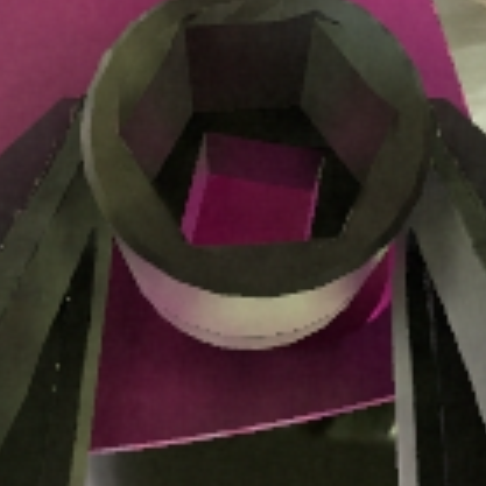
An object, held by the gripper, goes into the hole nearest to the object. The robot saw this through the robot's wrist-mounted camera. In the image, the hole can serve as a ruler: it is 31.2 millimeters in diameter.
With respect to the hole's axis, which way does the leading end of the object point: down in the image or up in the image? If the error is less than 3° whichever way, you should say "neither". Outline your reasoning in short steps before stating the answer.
Leading end at (249, 232)
30 mm back along its center line: (255, 154)
If it were straight, that would be at (249, 163)
The difference has a component of 9.4 px up in the image
At about 10.71 px/mm, that's 9.4 / 10.71 = 0.9 mm
Its back end leans asin(0.9 / 30) = 2° that way, so its leading end points down in the image
So: neither

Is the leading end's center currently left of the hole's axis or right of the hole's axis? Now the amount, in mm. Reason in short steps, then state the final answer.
Leading end at (249, 232), hole at (285, 226)
Gap along the axis ≈ 3.5 mm
Pushed straight in, it lands at (250, 238)
Its miss has a component of 35.8 px left
Scale that way ≈ 8.38 px/mm
Offset = 35.8 / 8.38 = 4.3 mm
So: left, 4.3 mm

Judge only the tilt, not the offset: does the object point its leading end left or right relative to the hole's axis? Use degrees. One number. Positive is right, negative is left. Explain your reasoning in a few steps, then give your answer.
Leading end at (249, 232)
30 mm back along its center line: (255, 154)
If it were straight, that would be at (249, 163)
The difference has a component of 6.5 px right
At about 11.5 px/mm, that's 6.5 / 11.5 = 0.6 mm
Its back end leans asin(0.6 / 30) = 1° that way, so its leading end points left
So: -1

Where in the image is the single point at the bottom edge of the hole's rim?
(289, 352)

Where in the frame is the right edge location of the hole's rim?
(415, 218)
